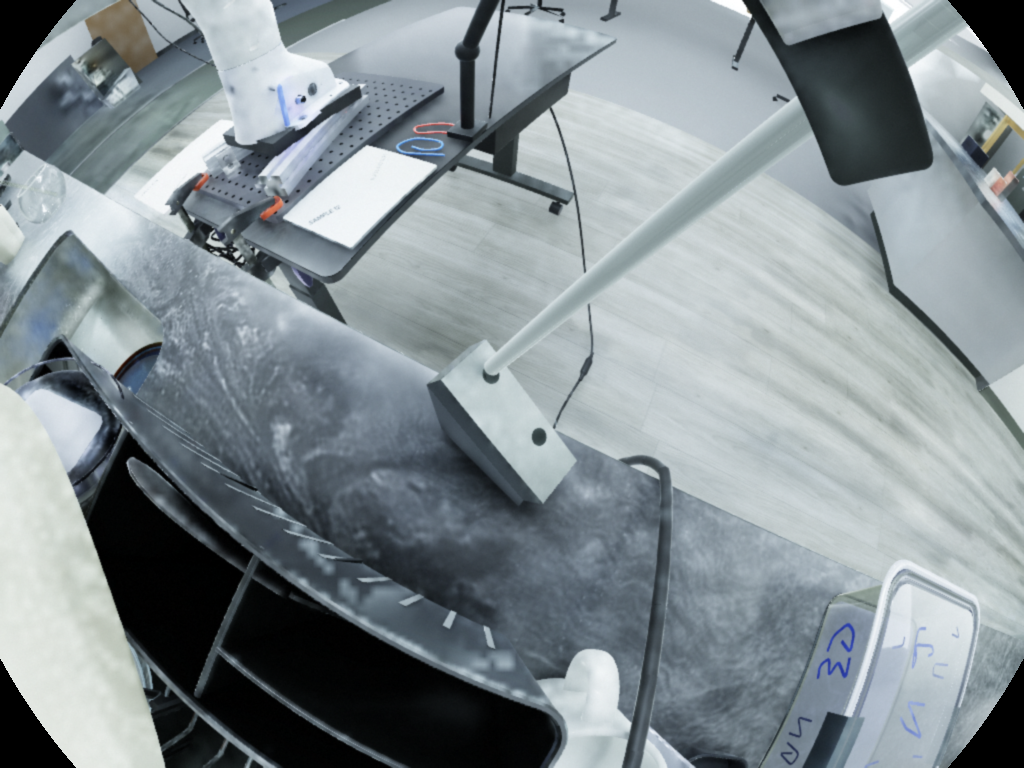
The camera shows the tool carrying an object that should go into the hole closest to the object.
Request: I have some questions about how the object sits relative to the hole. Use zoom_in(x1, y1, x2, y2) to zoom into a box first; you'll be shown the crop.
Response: zoom_in(450, 330, 550, 430)
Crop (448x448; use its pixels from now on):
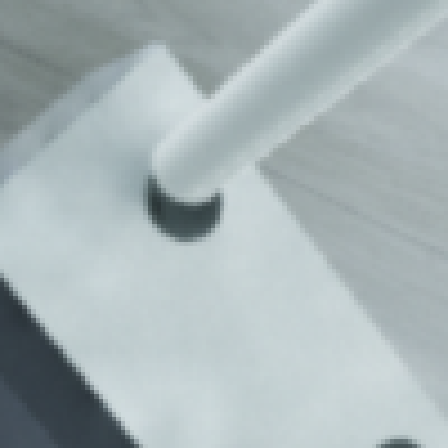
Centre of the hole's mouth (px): [184, 198]
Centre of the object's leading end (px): [187, 168]
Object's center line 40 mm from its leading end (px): [350, 31]
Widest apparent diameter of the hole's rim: 88 px
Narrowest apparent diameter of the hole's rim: 76 px
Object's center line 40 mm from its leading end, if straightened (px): [408, 98]
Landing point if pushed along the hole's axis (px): [166, 174]
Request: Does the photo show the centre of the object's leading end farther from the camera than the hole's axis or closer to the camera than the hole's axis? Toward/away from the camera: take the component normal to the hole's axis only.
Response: Closer
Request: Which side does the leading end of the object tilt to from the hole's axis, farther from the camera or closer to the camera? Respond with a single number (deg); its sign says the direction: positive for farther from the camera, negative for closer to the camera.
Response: 5
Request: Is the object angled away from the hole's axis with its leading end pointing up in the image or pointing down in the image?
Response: Down
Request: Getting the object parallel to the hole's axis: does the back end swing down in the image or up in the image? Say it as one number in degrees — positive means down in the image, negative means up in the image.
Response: 10
